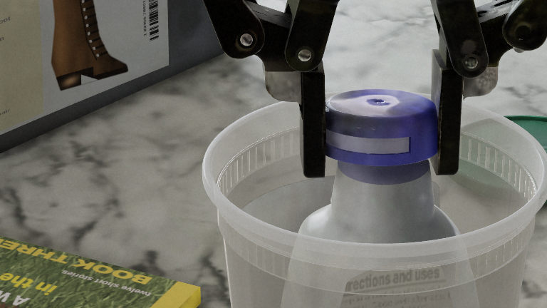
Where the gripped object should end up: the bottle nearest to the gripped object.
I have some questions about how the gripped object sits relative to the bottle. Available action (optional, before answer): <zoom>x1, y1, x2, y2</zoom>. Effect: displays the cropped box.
<zoom>290, 30, 470, 210</zoom>
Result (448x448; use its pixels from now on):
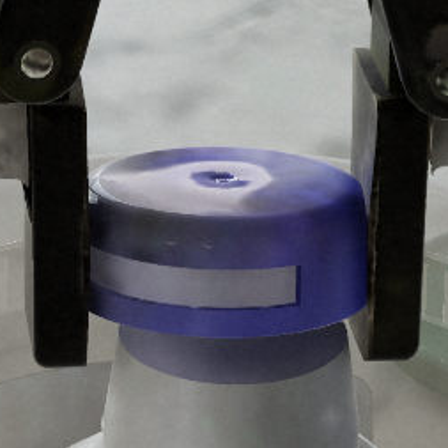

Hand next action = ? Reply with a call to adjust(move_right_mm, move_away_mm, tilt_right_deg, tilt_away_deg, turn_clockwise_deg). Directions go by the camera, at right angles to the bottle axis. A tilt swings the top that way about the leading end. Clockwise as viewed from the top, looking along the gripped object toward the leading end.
adjust(1.8, -4.7, 0, -9, 0)
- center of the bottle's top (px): (233, 332)
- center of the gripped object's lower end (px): (220, 291)
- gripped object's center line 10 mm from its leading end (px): (221, 219)
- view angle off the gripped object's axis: 72 degrees
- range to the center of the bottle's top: 63.7 cm
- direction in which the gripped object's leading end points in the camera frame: [0.00, 0.95, 0.31]
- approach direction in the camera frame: [0.01, 0.89, 0.45]
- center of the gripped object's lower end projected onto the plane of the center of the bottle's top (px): (219, 315)
